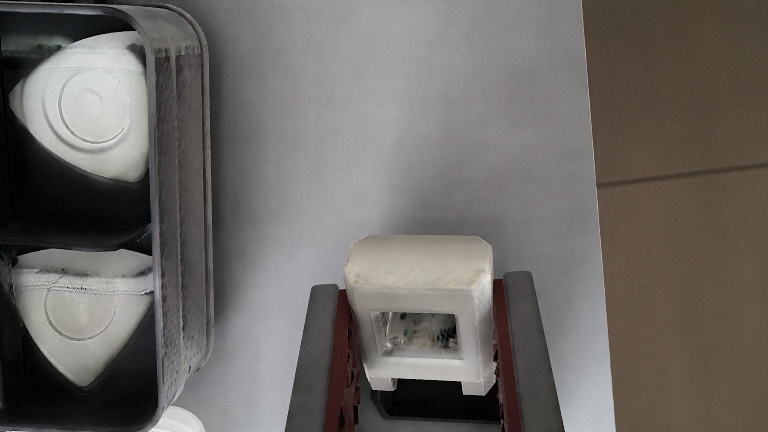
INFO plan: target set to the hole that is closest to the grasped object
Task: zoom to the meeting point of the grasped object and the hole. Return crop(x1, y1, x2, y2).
crop(320, 162, 590, 432)
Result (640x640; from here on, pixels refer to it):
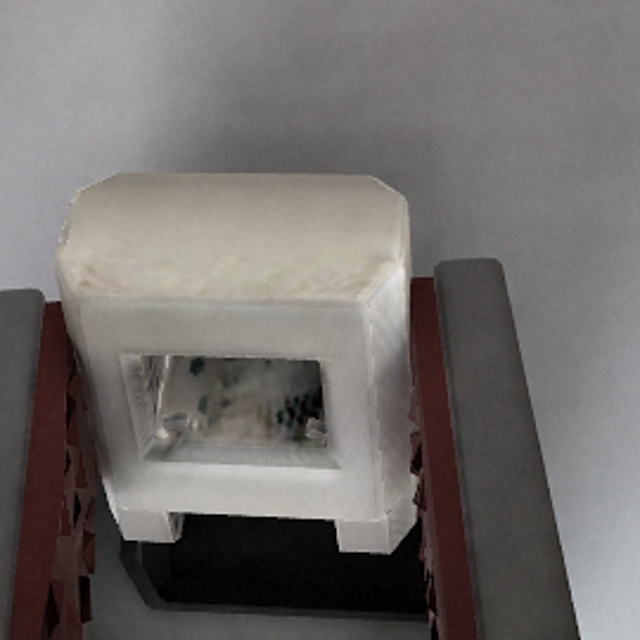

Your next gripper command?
Tilt the grasped object's tail end 8° to the right and 2° toward the viewer, pivoting on its leading end. Roll it 6° anticlockwise, as seen from its tail end. Shift the grasped object 2.8 mm to the right and 0.6 mm away from the viewer. Then guide it straight in.

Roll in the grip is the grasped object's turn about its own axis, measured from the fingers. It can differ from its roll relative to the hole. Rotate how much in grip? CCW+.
+7°
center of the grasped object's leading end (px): (265, 505)
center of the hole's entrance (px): (295, 531)
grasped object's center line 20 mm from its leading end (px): (243, 348)
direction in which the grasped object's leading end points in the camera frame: [0.13, 0.77, 0.63]
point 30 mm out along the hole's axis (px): (314, 308)
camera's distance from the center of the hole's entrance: 17.2 cm
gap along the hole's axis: 4.3 mm
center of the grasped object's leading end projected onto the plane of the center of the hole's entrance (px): (264, 533)
